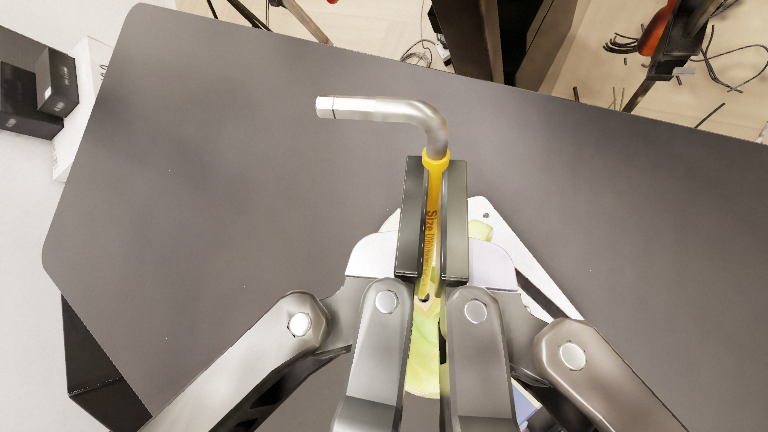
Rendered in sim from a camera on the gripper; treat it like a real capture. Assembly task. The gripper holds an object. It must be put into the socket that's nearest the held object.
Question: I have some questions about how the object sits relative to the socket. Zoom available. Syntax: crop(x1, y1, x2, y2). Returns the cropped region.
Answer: crop(370, 250, 470, 350)
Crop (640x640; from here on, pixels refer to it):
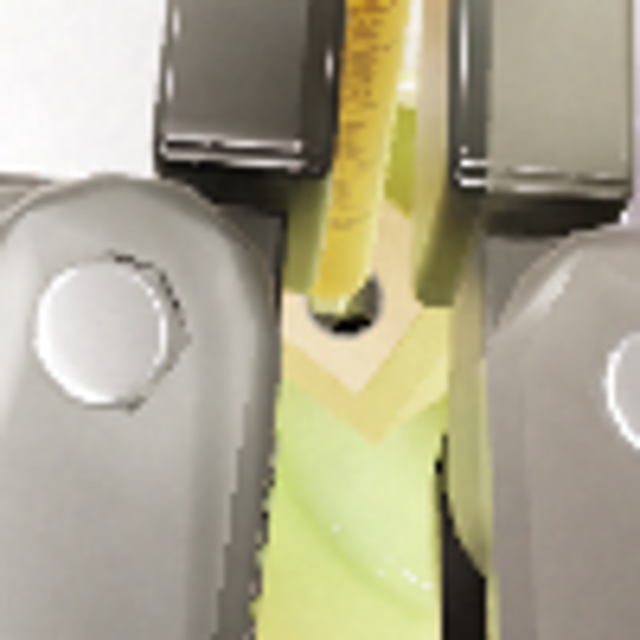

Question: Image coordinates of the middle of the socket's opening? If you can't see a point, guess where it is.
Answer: [343, 298]

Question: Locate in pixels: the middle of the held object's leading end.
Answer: [328, 294]

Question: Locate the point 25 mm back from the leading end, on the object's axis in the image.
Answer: [335, 220]

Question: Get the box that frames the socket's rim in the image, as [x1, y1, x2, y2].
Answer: [307, 263, 380, 335]

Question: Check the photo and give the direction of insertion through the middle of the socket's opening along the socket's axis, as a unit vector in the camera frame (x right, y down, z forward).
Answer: [0.19, 0.49, 0.85]

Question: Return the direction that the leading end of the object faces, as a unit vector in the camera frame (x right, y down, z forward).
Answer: [0.08, 0.51, 0.86]

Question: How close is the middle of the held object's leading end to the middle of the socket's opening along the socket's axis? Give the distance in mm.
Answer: Hard to tell from this far: about 4 to 29 mm. A closer look would help.

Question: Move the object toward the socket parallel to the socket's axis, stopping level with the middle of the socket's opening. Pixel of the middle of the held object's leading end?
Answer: [343, 343]

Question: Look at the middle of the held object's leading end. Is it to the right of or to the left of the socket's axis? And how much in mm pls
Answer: 0 mm

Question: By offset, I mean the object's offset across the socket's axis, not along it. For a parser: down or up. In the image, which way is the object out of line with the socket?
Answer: down

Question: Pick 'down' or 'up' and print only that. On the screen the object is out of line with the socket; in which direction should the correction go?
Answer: up

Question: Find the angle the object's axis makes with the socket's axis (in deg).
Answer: 6 degrees
